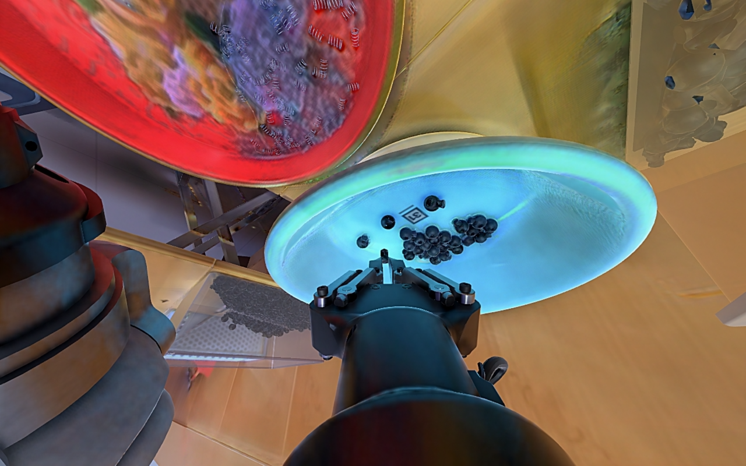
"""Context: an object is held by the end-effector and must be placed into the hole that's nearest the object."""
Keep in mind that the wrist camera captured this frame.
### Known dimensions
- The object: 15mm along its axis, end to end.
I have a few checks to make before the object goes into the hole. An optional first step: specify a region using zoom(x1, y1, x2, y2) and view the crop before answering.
zoom(330, 170, 430, 270)
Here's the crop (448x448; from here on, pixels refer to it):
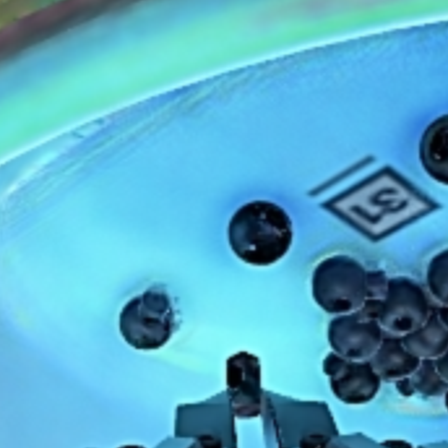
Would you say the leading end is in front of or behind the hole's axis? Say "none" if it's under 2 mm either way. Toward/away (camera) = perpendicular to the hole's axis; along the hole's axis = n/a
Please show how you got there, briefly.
Leading end at (242, 352), hole at (261, 253)
Gap along the axis ≈ 36.3 mm
Pushed straight in, it lands at (237, 234)
Its miss has a component of 20.3 px toward the viewer
Scale that way ≈ 2.22 px/mm
Offset = 20.3 / 2.22 = 9.1 mm
So: In front
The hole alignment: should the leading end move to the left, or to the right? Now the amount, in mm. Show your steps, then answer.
Leading end at (242, 352), hole at (261, 253)
Gap along the axis ≈ 36.3 mm
Pushed straight in, it lands at (237, 234)
Its miss has a component of 22.9 px to the left
Scale that way ≈ 3.72 px/mm
Offset = 22.9 / 3.72 = 6.2 mm
So: 6.2 mm right
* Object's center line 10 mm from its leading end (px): (244, 390)
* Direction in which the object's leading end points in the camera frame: [-0.02, -0.85, 0.52]
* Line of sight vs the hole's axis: 54°
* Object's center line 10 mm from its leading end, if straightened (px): (244, 389)
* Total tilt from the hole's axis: 3°
